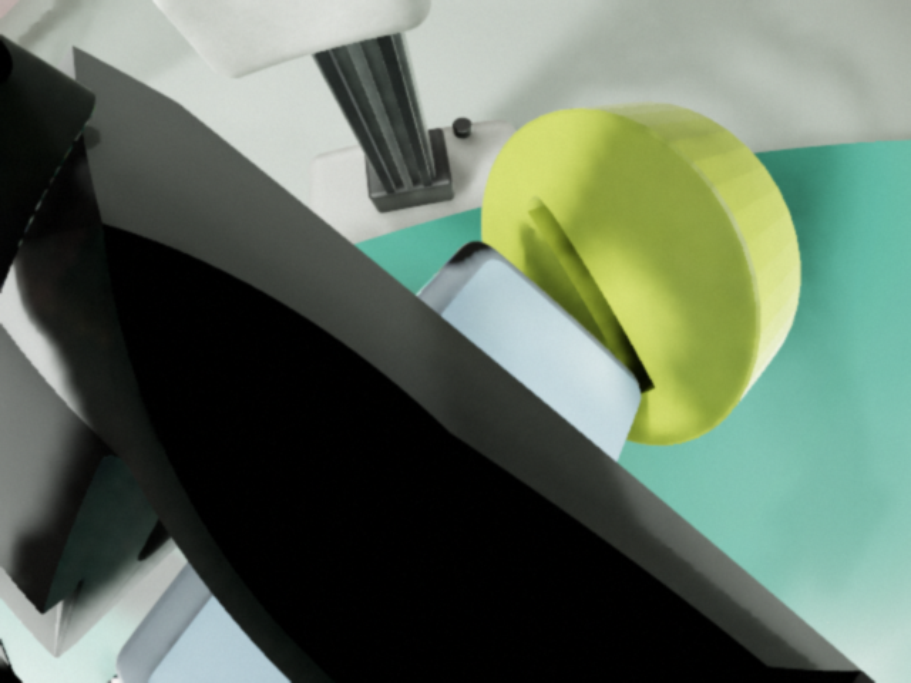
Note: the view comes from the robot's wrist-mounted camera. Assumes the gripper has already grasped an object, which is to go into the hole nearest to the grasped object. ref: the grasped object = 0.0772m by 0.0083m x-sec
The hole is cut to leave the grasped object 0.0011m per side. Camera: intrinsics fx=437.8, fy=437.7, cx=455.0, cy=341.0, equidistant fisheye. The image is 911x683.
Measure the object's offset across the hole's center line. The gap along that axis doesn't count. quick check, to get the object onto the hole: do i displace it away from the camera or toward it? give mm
toward the camera, 1.2 mm
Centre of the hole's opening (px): [590, 292]
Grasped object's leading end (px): [561, 313]
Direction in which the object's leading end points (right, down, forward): [0.52, -0.67, 0.53]
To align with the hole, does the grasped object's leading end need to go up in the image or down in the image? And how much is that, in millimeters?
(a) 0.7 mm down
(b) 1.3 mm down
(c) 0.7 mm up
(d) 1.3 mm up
d
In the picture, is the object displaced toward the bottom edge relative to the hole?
Yes
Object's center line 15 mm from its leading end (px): [543, 344]
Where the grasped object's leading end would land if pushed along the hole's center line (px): [590, 297]
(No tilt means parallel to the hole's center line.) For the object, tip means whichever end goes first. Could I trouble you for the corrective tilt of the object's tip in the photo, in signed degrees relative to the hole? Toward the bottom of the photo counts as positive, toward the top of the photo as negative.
+22°
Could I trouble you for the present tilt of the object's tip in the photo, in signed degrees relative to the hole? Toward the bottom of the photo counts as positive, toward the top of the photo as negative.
-22°
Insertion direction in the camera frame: [0.82, -0.42, 0.40]
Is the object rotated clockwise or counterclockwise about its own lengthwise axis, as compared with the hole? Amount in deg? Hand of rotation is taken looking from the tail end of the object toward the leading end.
1° counterclockwise
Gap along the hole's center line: 14.8 mm
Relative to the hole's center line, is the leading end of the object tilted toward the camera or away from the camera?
Away
